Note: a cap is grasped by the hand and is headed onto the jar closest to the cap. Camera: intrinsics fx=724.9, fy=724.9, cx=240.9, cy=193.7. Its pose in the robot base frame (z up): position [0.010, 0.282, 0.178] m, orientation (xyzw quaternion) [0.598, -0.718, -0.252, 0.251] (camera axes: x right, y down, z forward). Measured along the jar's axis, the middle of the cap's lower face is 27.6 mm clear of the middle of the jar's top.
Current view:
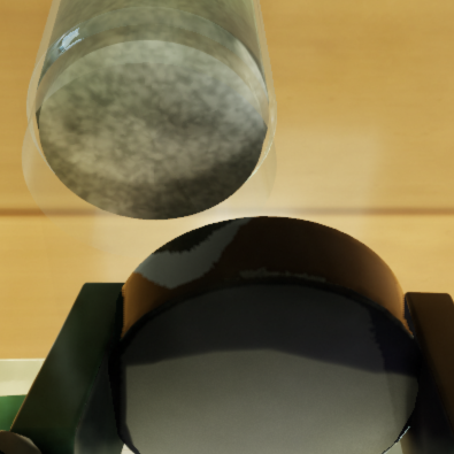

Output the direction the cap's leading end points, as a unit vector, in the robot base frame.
[-0.12, -0.01, -0.99]
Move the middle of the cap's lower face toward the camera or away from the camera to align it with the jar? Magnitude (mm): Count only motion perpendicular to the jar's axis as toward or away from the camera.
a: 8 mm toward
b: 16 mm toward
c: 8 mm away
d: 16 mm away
b
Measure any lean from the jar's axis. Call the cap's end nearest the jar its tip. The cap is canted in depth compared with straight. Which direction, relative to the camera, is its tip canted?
Away from the camera
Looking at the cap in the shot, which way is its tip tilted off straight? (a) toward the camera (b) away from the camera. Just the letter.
b
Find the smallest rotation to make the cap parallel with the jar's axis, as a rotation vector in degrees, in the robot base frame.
[1, -7, 0]
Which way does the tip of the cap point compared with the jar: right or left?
Right
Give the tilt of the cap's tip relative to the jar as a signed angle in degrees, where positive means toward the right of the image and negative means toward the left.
+2°
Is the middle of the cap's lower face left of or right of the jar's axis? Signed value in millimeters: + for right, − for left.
16
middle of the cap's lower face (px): (260, 332)
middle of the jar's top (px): (152, 139)
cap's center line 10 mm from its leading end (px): (263, 384)
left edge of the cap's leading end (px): (112, 335)
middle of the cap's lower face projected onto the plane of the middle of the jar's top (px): (248, 209)
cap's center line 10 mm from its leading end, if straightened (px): (265, 389)
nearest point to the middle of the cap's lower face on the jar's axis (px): (146, 262)
